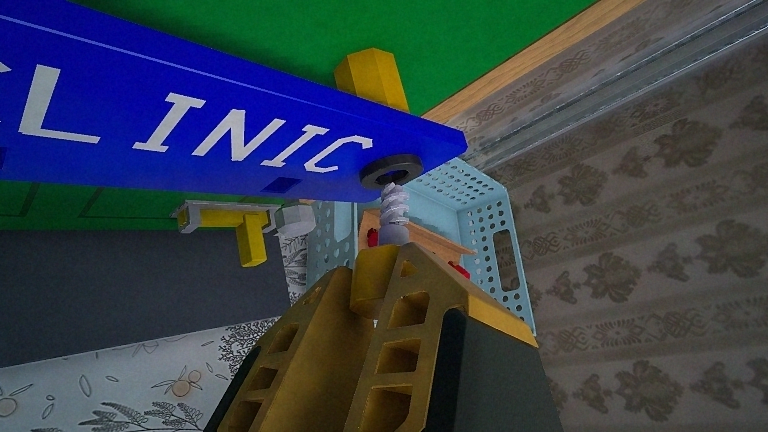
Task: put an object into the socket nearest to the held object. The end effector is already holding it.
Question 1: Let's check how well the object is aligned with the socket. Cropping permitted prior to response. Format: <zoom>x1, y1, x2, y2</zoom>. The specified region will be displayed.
<zoom>340, 130, 520, 310</zoom>
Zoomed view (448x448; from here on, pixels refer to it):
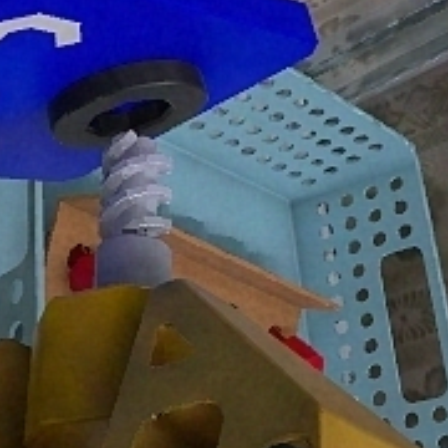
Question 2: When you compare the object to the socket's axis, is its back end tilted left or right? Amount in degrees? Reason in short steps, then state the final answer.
Leading end at (137, 145)
30 mm back along its center line: (130, 337)
If it were straight, that would be at (190, 347)
The difference has a component of 53.4 px left
At about 7.48 px/mm, that's 53.4 / 7.48 = 7.1 mm
Its back end leans asin(7.1 / 30) = 14° that way, so its leading end points right
Final answer: Left, 14°
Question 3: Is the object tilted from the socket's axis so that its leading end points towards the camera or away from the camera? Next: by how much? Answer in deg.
Away, 17°
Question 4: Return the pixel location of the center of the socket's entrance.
(130, 118)
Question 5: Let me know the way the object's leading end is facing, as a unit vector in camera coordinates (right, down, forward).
[0.04, -0.87, 0.50]
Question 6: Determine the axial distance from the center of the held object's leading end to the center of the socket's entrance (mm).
5.4 mm
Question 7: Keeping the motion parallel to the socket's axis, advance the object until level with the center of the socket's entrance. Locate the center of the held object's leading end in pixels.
(128, 111)
